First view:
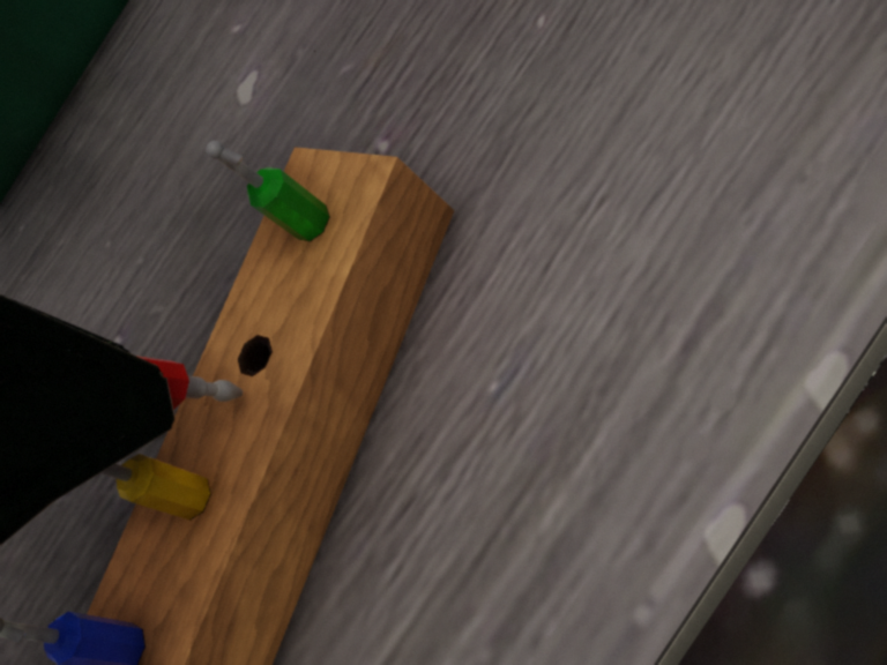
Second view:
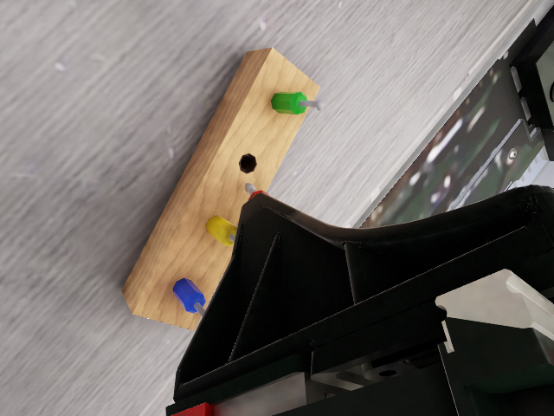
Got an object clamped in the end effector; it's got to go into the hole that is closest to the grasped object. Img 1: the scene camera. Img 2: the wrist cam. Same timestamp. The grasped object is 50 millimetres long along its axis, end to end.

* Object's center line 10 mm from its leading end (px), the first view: [202, 388]
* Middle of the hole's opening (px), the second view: [247, 163]
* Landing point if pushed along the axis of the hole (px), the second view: [244, 183]
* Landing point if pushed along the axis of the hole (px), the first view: [248, 396]
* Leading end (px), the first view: [241, 392]
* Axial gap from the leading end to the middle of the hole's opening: 2.3 mm
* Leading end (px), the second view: [246, 184]
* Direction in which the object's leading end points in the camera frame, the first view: [0.60, 0.14, 0.79]
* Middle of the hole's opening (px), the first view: [254, 355]
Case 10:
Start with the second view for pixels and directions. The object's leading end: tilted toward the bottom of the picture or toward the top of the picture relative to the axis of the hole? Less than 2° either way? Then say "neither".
Up
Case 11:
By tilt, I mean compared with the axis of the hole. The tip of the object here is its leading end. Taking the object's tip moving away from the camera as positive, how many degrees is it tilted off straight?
4°
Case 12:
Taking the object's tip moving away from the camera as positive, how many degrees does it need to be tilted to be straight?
-4°
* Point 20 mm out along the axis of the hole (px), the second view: [269, 170]
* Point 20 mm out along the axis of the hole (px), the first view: [188, 320]
